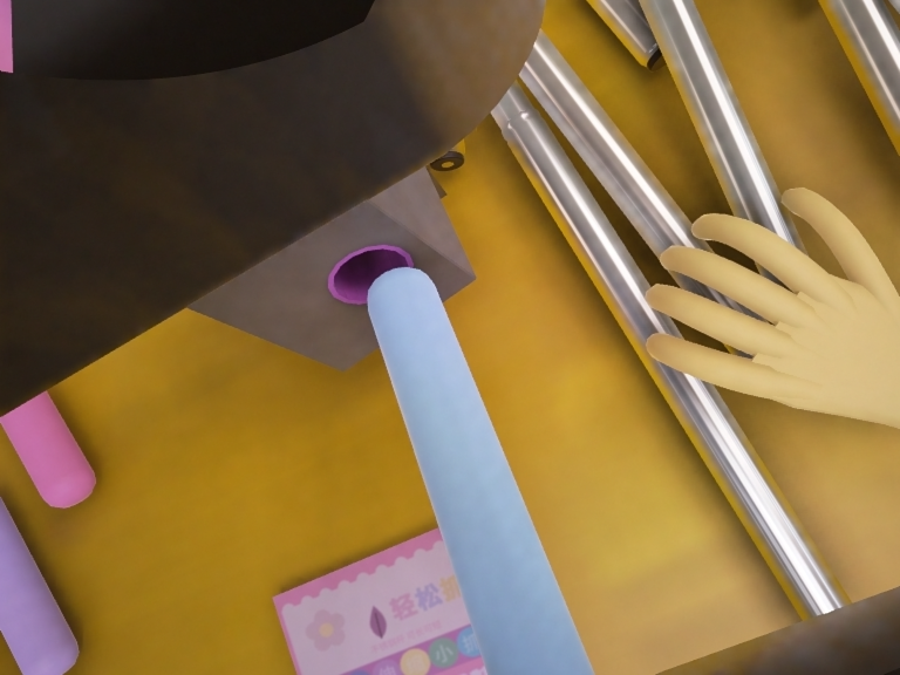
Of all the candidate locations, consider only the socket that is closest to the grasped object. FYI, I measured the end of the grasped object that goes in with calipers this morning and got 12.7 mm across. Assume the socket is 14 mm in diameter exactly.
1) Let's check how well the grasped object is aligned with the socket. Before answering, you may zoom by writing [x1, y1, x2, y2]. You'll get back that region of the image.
[230, 200, 560, 530]
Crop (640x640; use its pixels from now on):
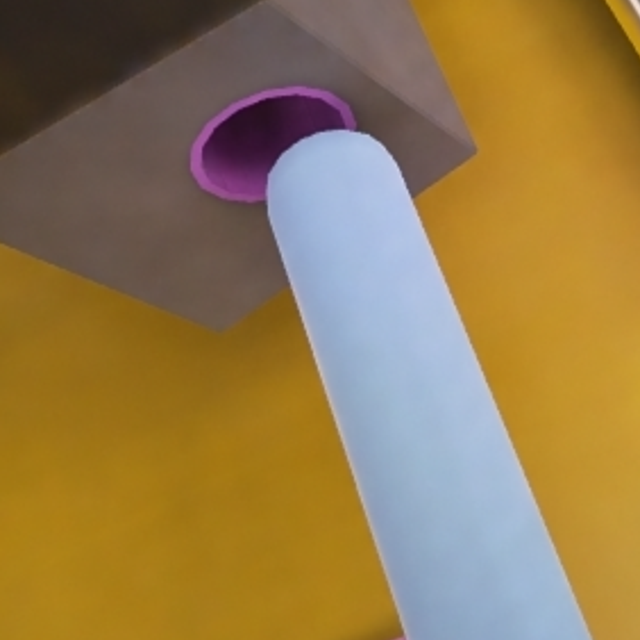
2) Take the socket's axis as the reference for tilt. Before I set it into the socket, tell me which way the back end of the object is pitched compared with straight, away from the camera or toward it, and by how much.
Toward the camera by 4°
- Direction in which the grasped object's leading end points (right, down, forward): [-0.31, -0.76, 0.57]
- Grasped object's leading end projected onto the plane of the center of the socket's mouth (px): (312, 134)
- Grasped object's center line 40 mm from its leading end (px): (465, 547)
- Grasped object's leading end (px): (325, 169)
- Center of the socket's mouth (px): (274, 146)
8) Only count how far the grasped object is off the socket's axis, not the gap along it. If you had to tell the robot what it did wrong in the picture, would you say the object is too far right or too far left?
I'd say it's too far right.
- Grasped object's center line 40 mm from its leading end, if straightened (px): (474, 557)
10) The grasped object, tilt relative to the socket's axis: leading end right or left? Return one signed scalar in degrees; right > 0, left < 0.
1
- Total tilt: 4 deg
